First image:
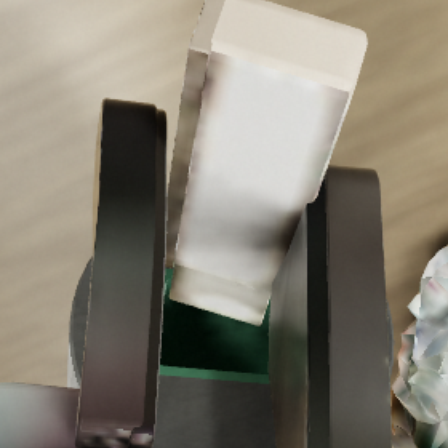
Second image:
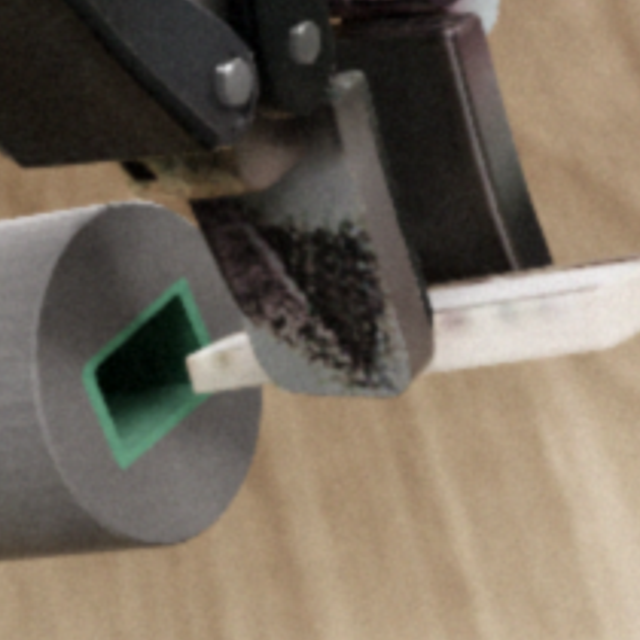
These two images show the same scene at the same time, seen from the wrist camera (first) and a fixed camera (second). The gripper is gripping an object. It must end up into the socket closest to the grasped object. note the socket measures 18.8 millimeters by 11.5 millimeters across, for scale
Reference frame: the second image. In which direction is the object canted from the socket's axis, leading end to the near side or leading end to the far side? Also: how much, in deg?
near side, 0.3 deg
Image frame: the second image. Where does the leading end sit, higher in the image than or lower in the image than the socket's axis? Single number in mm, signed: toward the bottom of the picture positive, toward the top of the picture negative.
-0.2
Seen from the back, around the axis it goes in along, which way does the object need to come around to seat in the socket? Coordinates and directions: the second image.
Counterclockwise
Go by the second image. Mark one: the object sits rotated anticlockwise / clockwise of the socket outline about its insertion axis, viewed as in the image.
clockwise
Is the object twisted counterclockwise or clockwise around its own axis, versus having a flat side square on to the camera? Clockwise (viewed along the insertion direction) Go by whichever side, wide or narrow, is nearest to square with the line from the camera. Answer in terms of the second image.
counterclockwise
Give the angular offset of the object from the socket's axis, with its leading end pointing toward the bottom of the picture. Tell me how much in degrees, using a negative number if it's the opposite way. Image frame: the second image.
+0.7
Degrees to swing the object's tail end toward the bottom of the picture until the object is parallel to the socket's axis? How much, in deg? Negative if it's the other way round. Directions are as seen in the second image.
+0.7
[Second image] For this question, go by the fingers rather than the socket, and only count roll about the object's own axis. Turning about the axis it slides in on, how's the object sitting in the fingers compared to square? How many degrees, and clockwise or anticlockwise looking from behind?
13.1 degrees clockwise
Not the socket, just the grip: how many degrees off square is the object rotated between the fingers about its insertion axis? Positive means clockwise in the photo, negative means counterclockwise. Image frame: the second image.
13.1°
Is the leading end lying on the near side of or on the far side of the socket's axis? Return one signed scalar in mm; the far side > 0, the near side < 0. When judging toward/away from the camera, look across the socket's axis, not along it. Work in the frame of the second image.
+2.9
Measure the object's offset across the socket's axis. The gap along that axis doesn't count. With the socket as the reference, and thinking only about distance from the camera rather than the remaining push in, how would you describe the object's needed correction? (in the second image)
Closer to the camera
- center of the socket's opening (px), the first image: (234, 329)
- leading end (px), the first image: (219, 296)
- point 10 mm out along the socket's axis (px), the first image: (244, 298)
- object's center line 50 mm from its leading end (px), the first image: (272, 86)
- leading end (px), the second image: (217, 362)
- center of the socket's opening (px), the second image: (152, 372)
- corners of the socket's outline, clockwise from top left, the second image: (89, 366), (178, 292), (214, 379), (126, 454)
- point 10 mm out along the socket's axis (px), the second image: (218, 364)
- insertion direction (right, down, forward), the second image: [-0.72, 0.08, 0.69]
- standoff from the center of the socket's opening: 7.5 mm
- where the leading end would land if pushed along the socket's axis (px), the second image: (168, 368)
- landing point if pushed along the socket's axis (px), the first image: (213, 320)
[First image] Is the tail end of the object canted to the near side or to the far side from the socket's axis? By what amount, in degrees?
near side, 0.6 deg
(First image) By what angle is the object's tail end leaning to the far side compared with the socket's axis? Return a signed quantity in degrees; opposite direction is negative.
-0.6
